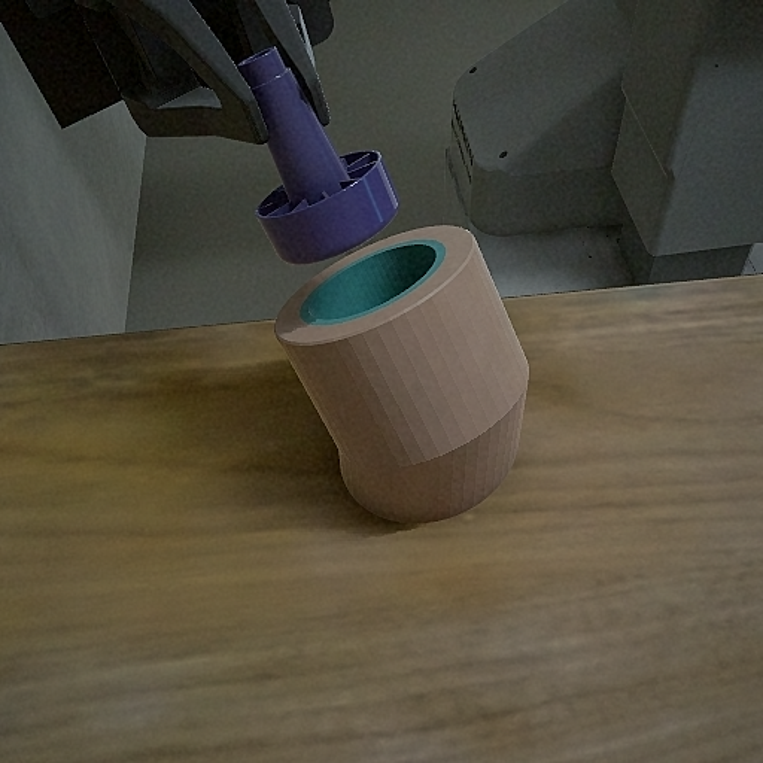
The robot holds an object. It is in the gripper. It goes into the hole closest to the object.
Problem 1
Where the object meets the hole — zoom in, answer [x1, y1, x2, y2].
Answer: [120, 40, 540, 460]
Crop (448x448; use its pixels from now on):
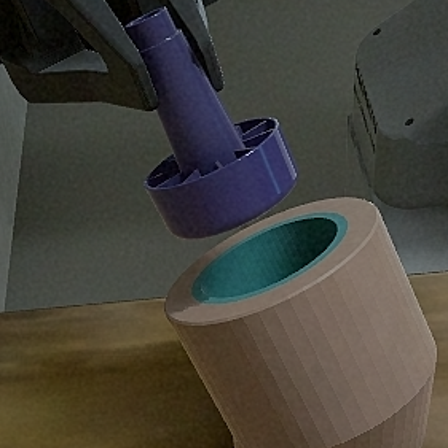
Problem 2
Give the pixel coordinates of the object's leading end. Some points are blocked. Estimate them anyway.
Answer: [236, 207]
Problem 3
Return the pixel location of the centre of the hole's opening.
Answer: [268, 256]
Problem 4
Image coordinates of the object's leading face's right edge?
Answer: [298, 177]
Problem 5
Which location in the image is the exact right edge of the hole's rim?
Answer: [335, 223]
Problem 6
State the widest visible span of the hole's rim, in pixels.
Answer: 150 px
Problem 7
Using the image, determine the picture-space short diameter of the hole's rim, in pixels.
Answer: 51 px
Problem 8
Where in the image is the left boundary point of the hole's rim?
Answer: [201, 289]
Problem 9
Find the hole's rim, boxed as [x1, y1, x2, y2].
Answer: [201, 217, 337, 297]
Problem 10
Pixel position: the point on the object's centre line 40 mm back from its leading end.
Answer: [164, 57]
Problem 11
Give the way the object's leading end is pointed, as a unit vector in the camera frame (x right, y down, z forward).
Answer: [0.40, 0.80, 0.44]
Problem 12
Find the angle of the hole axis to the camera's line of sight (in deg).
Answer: 70°
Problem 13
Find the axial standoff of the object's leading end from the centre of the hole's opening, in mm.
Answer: 16.1 mm
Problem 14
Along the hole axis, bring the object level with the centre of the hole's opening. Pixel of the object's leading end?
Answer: [263, 262]
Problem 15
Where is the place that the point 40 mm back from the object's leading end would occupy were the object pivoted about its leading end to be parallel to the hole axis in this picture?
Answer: [162, 58]
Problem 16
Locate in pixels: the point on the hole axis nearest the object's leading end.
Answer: [241, 201]
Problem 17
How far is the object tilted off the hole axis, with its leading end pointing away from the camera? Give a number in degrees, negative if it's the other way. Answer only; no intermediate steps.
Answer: 1
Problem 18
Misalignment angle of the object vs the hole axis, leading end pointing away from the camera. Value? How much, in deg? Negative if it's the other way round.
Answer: 1
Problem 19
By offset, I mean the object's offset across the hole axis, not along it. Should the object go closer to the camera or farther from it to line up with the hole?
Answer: Farther
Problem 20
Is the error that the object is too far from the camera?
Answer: No
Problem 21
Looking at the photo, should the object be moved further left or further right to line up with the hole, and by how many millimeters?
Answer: Further right, 1.8 mm
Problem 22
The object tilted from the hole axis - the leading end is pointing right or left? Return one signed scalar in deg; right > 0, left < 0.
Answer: -1
